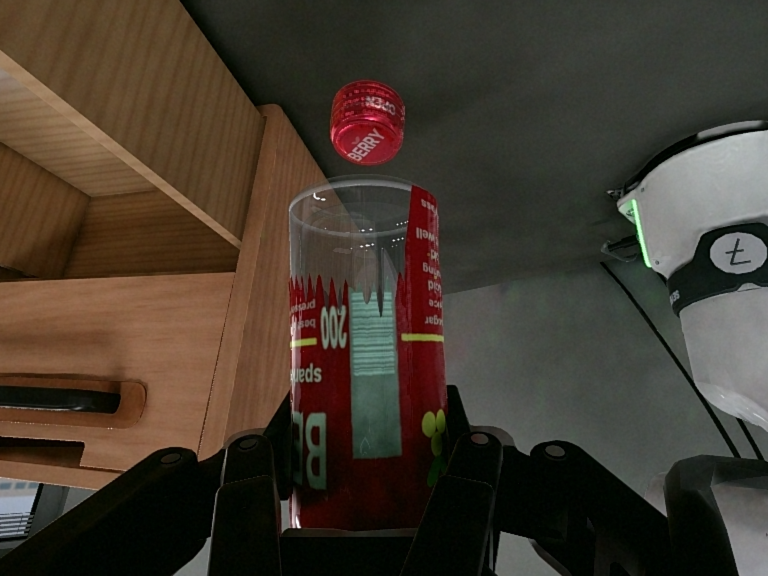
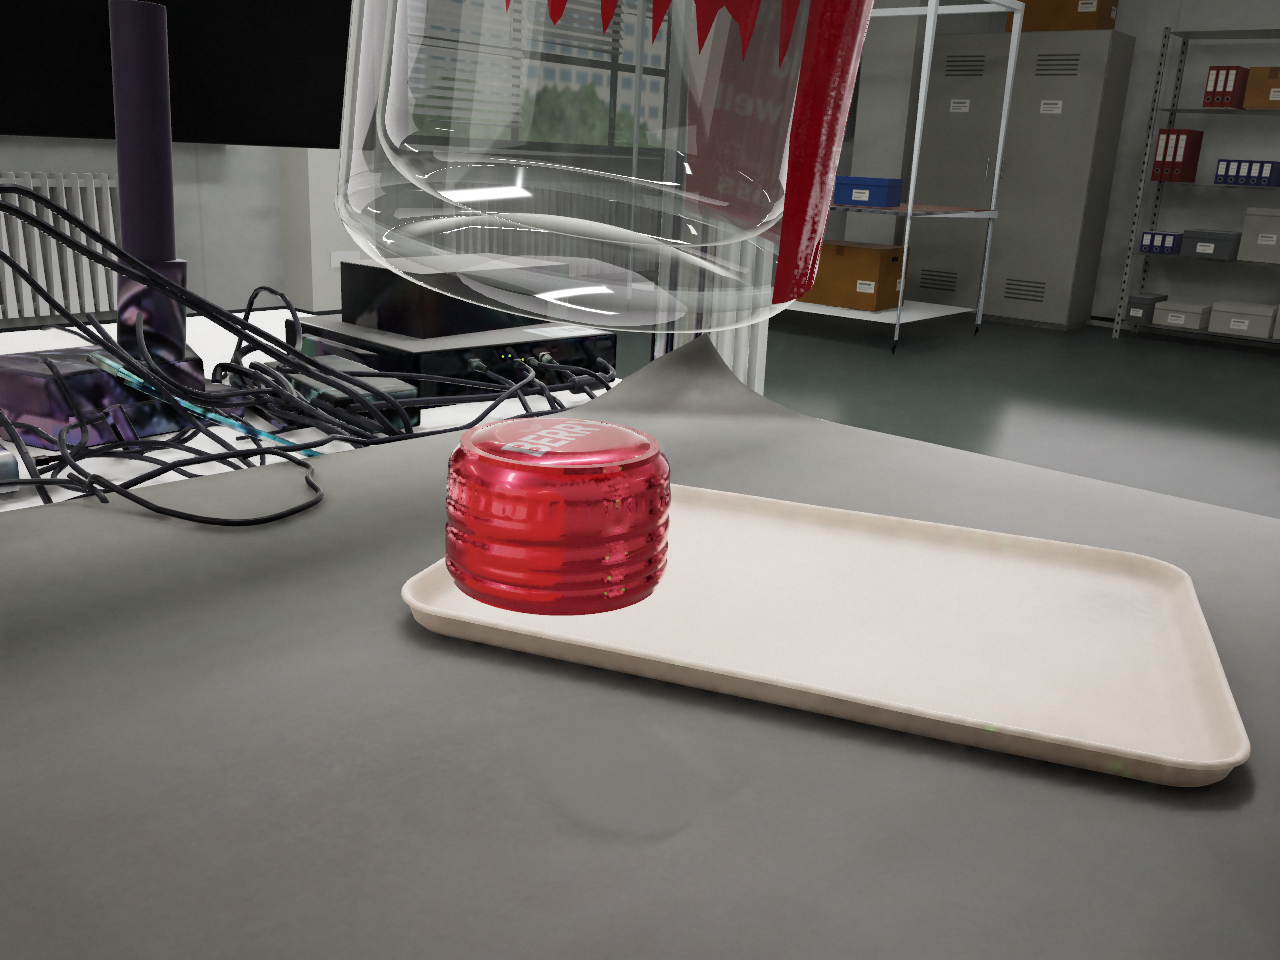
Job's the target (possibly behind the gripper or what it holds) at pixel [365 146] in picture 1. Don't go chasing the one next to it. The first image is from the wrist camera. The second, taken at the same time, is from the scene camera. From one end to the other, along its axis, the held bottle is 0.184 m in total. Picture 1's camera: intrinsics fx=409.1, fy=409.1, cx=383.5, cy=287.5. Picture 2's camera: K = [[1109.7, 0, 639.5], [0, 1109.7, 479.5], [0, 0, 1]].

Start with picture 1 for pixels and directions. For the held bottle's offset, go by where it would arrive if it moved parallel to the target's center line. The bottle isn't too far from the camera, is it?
Yes, it is.
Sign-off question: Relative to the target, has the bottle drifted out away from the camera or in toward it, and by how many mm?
Out away from the camera, 4.9 mm
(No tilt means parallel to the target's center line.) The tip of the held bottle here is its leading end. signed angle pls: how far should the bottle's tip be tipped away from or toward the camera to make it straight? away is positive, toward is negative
+9°
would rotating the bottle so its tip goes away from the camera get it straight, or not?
yes
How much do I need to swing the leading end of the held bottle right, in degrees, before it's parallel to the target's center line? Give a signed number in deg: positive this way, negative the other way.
6
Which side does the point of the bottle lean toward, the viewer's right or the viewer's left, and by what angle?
The viewer's left, 6°
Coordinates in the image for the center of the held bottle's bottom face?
(363, 201)
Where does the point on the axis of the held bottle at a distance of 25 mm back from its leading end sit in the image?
(365, 267)
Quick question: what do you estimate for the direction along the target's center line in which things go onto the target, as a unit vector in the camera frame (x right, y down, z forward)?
[0.06, -0.94, 0.34]
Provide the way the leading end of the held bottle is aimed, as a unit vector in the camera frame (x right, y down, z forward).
[-0.04, -0.98, 0.19]
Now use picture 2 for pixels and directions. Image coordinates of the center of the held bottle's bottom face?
(573, 267)
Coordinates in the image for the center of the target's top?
(561, 433)
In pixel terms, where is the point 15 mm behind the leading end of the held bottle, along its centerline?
(592, 133)
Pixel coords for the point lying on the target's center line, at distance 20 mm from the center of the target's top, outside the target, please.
(565, 271)
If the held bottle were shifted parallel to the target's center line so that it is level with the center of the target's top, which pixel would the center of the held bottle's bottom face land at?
(568, 444)
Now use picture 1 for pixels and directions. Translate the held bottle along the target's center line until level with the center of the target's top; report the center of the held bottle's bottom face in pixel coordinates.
(367, 155)
